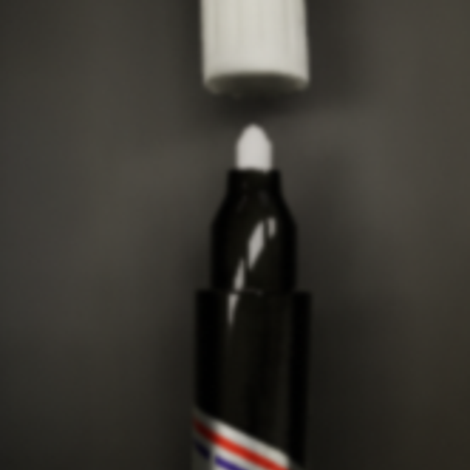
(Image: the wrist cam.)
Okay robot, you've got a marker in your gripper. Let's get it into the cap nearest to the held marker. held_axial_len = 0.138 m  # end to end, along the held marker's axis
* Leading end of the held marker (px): [253, 125]
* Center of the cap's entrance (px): [256, 86]
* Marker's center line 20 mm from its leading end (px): [253, 280]
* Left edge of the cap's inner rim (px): [211, 86]
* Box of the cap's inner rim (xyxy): [211, 74, 300, 96]
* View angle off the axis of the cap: 75 degrees
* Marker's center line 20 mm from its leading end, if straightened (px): [256, 280]
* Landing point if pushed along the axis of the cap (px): [252, 78]
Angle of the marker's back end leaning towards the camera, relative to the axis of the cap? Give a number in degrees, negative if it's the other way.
-1
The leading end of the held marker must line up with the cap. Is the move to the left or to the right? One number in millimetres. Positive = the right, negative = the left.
0
